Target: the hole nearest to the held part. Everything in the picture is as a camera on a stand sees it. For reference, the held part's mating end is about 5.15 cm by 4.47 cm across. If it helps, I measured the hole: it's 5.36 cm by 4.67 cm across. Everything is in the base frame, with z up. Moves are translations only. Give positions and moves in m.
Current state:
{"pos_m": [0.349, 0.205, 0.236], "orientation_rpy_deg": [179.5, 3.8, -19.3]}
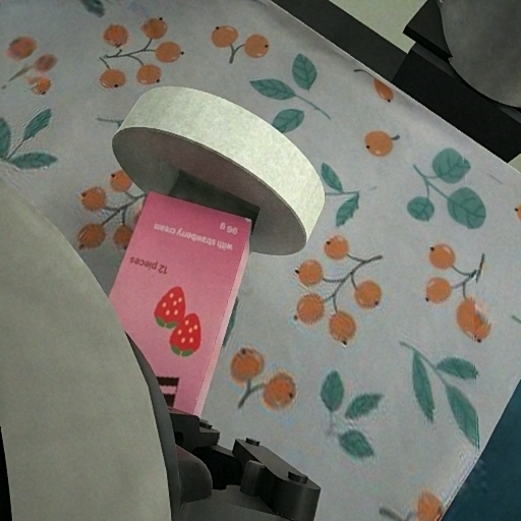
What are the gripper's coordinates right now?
[0.349, 0.205, 0.236]
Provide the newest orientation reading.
[179.5, 3.8, -19.3]
